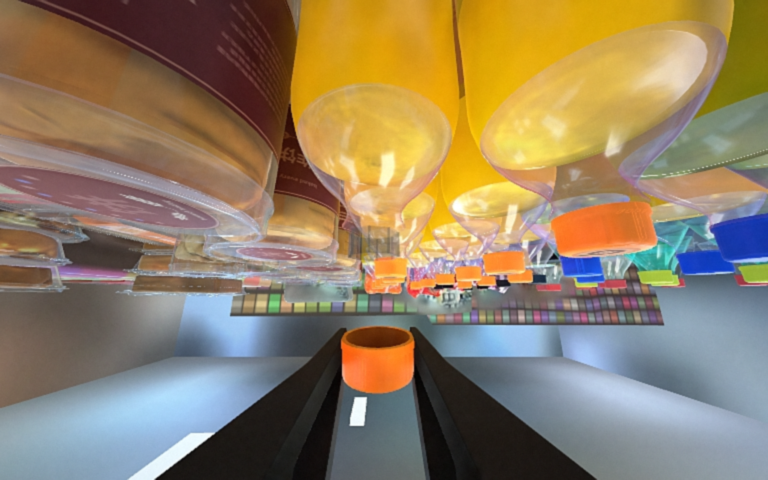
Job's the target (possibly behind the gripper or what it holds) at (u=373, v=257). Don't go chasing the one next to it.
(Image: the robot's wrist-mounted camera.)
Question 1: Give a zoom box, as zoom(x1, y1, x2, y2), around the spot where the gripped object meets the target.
zoom(280, 180, 520, 420)
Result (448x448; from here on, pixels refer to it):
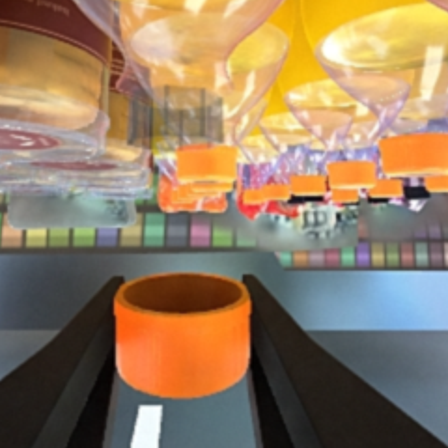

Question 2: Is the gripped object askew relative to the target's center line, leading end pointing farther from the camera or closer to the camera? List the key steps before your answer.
If it were straight, the gripped object would be seen about 99° from end-on
It's seen about 107° from end-on
Its rear end leans 107 - 99 = 8° farther from the camera, so its leading end points closer to the camera
So: Closer

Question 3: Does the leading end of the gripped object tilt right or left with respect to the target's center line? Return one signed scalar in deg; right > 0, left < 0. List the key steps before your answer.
Leading end at (182, 291)
10 mm back along its center line: (182, 336)
If it were straight, that would be at (182, 338)
The difference has a component of 0.7 px right
At about 4.38 px/mm, that's 0.7 / 4.38 = 0.2 mm
Its rear end leans asin(0.2 / 10) = 1° that way, so its leading end points left
So: -1

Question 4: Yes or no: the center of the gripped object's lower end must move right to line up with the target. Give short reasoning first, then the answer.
Leading end at (182, 291), target at (174, 143)
Gap along the axis ≈ 35.8 mm
Pushed straight on, it lands at (184, 139)
Its miss has a component of 10.2 px right
Scale that way ≈ 3.83 px/mm
Offset = 10.2 / 3.83 = 2.7 mm
So: No

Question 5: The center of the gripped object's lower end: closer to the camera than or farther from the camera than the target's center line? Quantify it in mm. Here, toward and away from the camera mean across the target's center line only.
Hard to tell from this view: somewhere between 13.0 mm closer and 0.0 mm. I'd look again from closer, or from another side.

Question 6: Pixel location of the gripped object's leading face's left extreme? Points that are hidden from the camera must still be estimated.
(114, 292)

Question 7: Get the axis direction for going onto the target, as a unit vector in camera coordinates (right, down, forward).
[0.01, -0.97, 0.24]

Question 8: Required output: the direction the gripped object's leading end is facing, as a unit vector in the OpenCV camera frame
[0.00, -0.99, 0.11]

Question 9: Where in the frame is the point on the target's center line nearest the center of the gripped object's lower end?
(171, 286)
